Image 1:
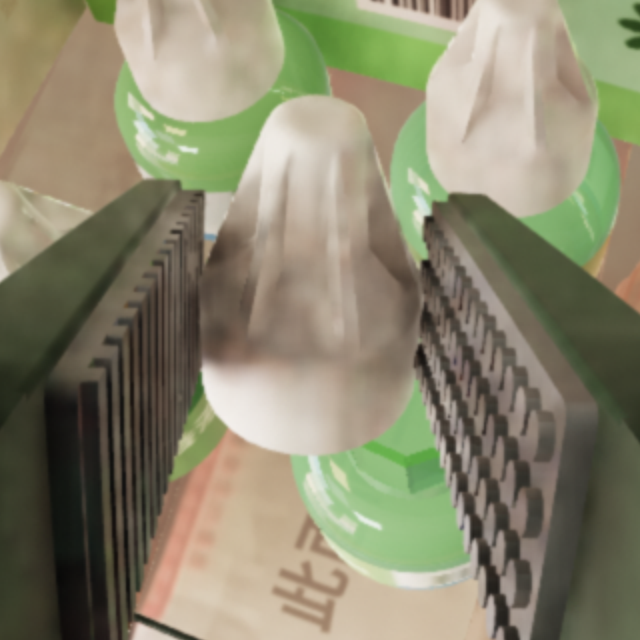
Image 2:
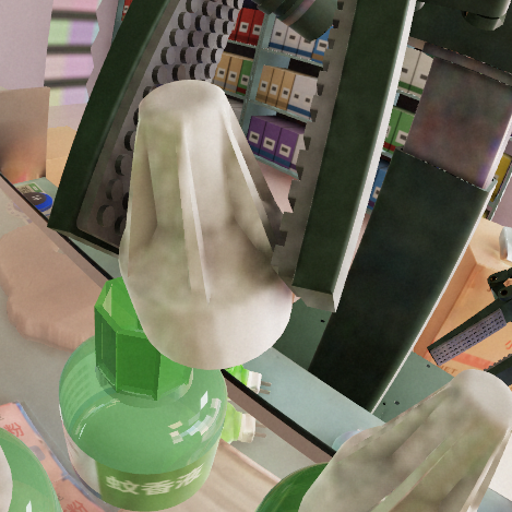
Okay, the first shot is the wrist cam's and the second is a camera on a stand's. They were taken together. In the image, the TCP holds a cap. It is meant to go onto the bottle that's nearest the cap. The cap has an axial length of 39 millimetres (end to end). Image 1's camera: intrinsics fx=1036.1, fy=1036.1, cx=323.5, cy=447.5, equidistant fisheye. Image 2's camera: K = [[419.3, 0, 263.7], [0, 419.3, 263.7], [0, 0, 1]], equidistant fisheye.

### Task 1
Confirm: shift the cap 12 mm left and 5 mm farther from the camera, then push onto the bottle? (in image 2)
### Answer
No. Swing the cap's top 15° right and 18° farther from the camera, pivoting on its leading end. Then make that move, and push it straight on.
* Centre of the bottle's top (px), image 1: (411, 387)
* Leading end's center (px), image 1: (308, 371)
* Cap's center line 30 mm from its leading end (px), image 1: (315, 186)
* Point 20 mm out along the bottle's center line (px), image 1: (405, 331)
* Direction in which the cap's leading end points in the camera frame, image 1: [-0.03, 0.60, 0.80]
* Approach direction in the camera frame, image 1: [0.11, 0.26, 0.96]
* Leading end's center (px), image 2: (214, 301)
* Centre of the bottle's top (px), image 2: (149, 302)
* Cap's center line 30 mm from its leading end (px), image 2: (190, 159)
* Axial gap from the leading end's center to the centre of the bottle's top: 7 mm
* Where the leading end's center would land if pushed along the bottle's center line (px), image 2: (209, 328)
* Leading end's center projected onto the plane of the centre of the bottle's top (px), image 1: (314, 387)
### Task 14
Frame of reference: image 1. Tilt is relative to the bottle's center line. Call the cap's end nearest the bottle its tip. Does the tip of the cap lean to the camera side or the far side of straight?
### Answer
It leans to the camera side, by 20°.
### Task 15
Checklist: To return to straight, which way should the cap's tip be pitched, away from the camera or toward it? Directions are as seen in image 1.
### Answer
The tip should be pitched 20° away from the camera.
